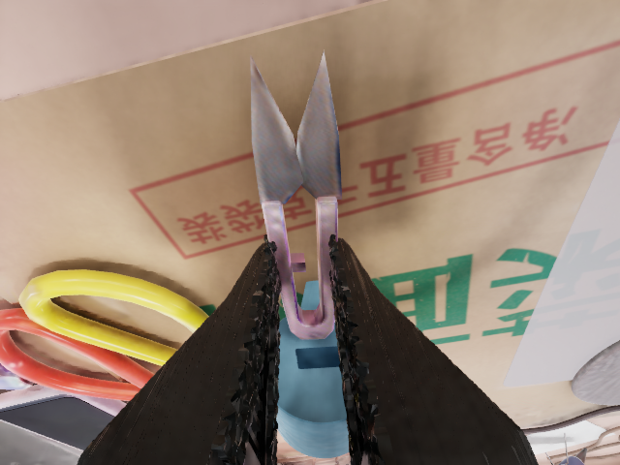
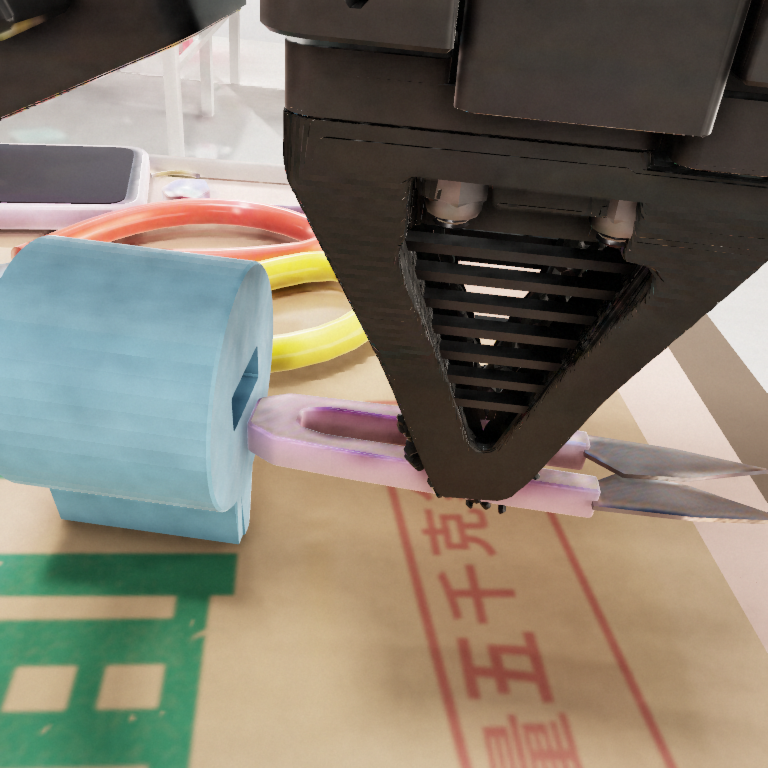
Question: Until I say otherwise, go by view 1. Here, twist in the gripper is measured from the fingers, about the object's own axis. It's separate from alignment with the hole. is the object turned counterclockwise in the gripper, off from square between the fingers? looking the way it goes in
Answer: no

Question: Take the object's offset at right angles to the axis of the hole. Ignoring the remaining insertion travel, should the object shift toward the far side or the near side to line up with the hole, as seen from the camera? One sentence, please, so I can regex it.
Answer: It should shift toward the near side.

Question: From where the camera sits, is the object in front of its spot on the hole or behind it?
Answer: behind

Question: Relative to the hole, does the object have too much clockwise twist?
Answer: Yes.

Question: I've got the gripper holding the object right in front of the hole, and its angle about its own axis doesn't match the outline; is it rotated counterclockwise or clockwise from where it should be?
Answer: It's rotated 2° clockwise from where it should be.

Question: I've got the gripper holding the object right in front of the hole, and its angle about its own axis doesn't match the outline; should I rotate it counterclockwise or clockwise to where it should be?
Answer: Rotate it 2° counterclockwise.

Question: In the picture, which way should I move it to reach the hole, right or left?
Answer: right

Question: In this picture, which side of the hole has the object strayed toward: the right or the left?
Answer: It has strayed toward the left.
